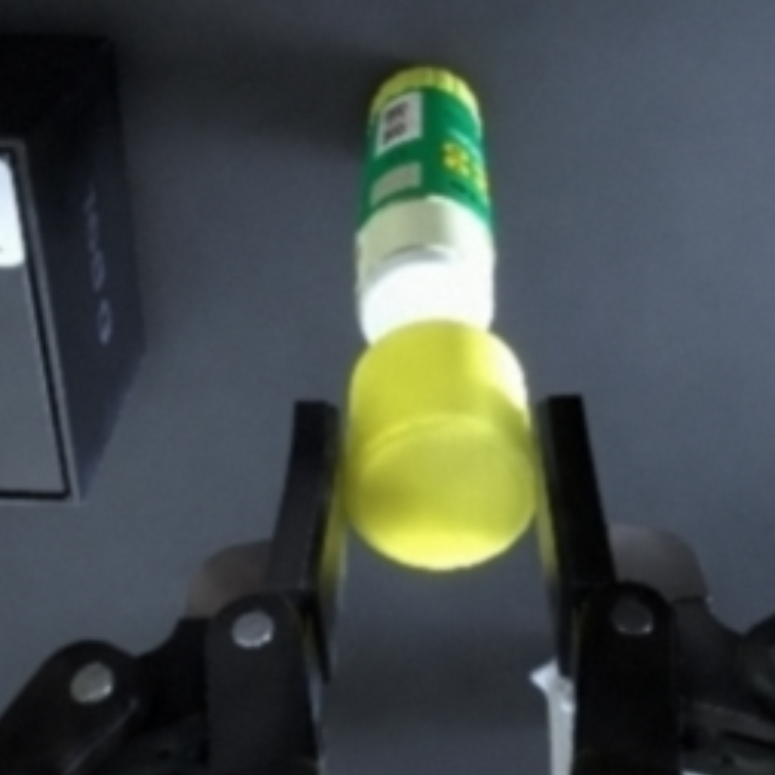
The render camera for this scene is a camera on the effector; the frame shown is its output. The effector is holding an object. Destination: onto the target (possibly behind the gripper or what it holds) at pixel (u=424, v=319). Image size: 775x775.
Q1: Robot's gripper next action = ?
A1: Move the object 0.0023 m left and 0.0039 m towards the camera. Then guide it straight on.
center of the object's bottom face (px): [437, 393]
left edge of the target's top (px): [359, 320]
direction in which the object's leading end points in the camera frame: [0.00, -0.51, 0.86]
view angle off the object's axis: 34 degrees
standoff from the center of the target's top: 0.0193 m
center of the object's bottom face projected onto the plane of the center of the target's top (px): [436, 336]
